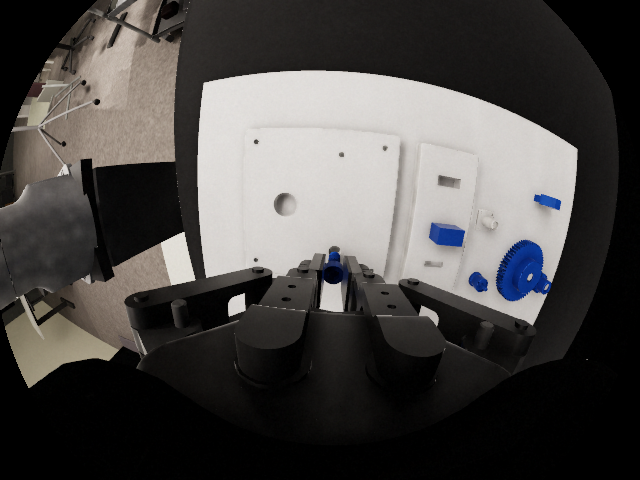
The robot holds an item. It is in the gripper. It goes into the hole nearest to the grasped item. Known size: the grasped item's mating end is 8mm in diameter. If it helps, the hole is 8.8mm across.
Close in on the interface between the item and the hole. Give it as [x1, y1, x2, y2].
[280, 210, 380, 310]
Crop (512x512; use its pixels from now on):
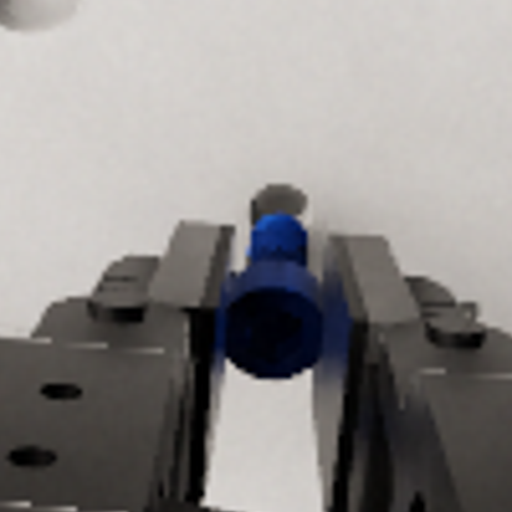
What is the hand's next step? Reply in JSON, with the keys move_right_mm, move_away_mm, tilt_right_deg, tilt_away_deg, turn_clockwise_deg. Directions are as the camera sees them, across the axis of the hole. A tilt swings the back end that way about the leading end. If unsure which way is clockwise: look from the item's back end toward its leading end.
{"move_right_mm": -0.1, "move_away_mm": -0.4, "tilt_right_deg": -1, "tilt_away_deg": -2, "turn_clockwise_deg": 0}
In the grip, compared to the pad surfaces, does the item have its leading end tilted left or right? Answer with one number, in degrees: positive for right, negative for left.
1
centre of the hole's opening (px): (280, 213)
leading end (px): (279, 238)
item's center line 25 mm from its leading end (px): (274, 323)
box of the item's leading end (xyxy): [249, 211, 308, 265]
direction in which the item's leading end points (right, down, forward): [0.08, -0.33, 0.94]
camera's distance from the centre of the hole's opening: 16.6 cm
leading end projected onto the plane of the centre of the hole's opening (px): (281, 216)
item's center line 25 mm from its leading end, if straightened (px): (271, 317)
